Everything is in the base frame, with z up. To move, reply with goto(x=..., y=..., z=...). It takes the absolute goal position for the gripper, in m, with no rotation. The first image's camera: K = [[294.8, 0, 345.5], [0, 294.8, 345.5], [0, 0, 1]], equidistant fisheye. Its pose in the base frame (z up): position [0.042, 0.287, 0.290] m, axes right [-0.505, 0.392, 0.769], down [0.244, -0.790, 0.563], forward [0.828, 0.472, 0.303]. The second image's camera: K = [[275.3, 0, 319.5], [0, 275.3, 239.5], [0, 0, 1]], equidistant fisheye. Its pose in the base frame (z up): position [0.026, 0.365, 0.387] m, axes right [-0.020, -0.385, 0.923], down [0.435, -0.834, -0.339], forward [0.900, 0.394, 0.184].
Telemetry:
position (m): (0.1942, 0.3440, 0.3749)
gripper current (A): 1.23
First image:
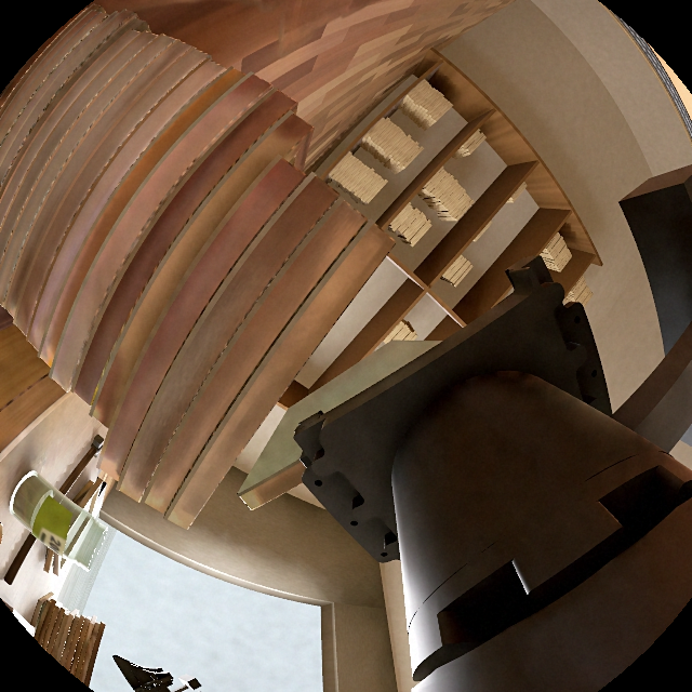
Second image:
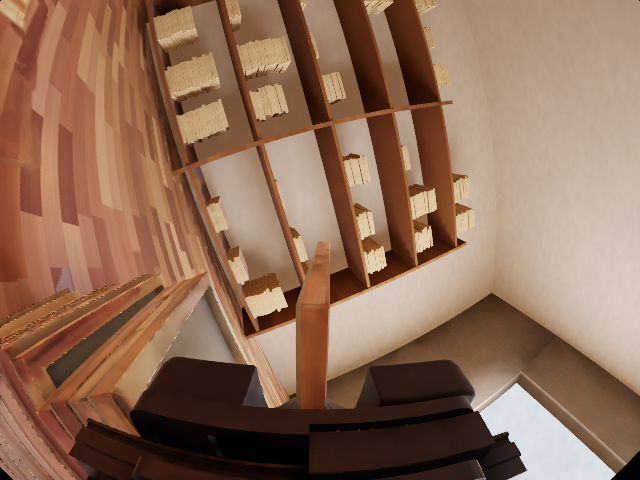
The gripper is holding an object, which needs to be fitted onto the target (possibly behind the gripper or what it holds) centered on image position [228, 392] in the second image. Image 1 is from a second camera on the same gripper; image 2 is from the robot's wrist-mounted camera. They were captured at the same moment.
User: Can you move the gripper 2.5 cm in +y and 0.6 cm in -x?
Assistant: goto(x=0.1882, y=0.3690, z=0.3749)
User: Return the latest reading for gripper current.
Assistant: 1.23 A
